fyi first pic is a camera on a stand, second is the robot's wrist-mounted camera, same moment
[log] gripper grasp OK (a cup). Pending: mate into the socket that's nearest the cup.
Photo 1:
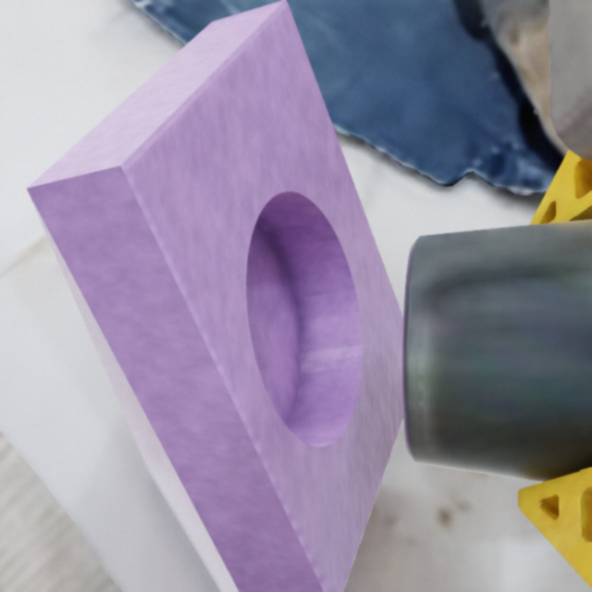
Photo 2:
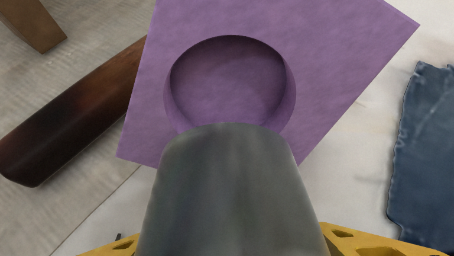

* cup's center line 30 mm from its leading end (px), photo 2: [230, 238]
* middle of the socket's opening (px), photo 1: [310, 317]
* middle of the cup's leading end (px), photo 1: [411, 348]
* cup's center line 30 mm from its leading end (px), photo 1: [547, 351]
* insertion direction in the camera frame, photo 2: [-0.03, -0.57, 0.82]
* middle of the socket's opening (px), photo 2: [230, 104]
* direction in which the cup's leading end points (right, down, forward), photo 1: [-0.98, -0.01, 0.19]
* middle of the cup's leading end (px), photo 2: [226, 158]
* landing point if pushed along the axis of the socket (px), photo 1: [336, 358]
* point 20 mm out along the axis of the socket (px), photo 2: [232, 130]
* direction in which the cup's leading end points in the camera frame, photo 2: [-0.04, -0.79, 0.61]
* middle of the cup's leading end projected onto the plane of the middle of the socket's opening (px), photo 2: [225, 132]
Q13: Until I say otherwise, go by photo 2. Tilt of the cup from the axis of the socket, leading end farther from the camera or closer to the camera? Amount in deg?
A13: closer, 17°
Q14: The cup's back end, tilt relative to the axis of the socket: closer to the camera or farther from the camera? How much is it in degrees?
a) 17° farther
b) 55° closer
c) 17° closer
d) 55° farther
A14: a
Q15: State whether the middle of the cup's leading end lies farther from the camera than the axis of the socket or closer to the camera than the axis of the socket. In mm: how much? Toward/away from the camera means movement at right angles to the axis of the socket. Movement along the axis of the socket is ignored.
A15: farther, 14.9 mm
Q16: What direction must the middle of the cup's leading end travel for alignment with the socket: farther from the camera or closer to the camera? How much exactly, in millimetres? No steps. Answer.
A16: closer, 14.9 mm
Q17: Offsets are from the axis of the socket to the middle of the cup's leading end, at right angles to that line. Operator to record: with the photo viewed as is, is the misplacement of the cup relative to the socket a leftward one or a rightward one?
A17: Leftward
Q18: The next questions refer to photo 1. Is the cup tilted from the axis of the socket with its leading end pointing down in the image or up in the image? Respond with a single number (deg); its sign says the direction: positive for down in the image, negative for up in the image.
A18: -9
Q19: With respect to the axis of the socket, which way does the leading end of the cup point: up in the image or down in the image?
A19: up
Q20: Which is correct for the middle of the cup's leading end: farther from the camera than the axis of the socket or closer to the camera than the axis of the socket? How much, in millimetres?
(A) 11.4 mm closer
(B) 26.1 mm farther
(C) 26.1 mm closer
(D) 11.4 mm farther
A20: D
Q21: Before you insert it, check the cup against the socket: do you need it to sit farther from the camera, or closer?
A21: Closer
